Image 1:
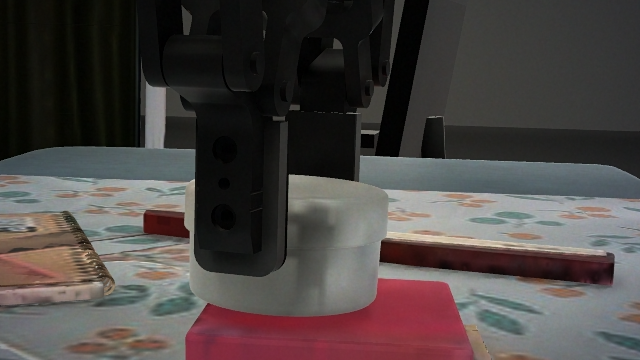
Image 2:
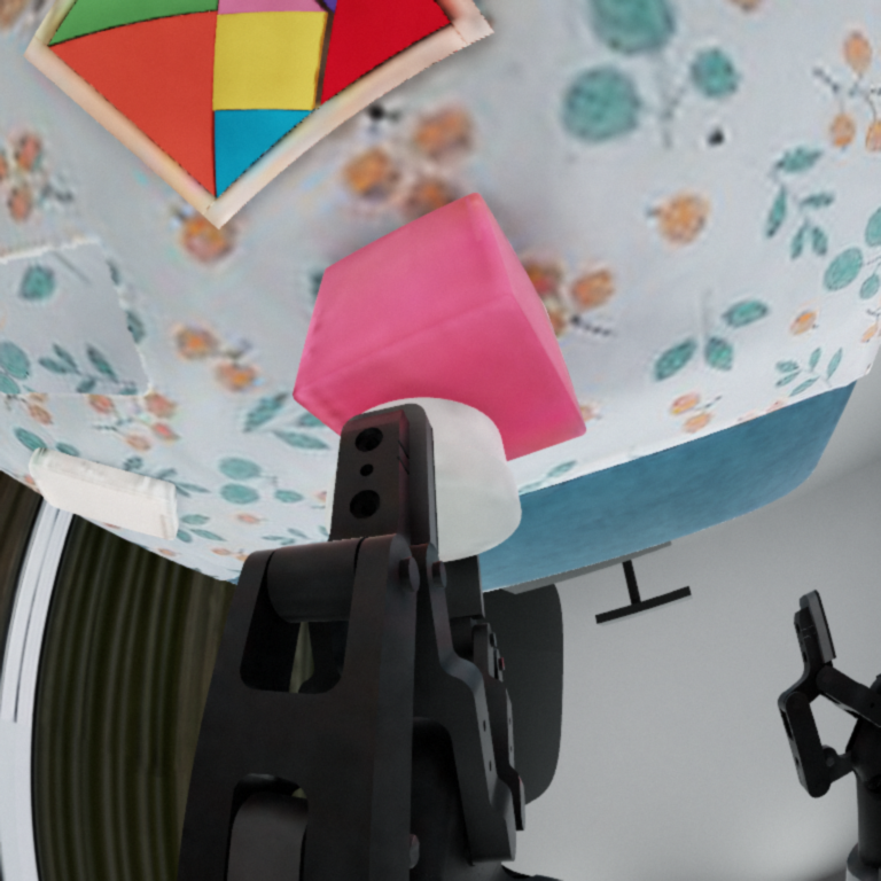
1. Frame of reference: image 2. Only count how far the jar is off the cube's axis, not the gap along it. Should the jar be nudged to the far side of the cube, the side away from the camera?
No

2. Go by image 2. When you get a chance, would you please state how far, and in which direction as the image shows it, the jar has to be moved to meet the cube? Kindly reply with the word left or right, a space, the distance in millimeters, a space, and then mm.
right 10.9 mm

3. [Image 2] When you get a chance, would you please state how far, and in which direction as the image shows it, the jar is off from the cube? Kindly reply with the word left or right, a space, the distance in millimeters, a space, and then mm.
left 10.9 mm

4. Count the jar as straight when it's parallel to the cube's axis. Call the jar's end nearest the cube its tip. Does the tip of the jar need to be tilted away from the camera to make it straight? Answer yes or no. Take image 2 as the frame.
no

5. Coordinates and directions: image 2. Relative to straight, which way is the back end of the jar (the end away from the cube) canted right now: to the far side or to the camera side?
Camera side

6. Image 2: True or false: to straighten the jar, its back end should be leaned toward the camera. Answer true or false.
false
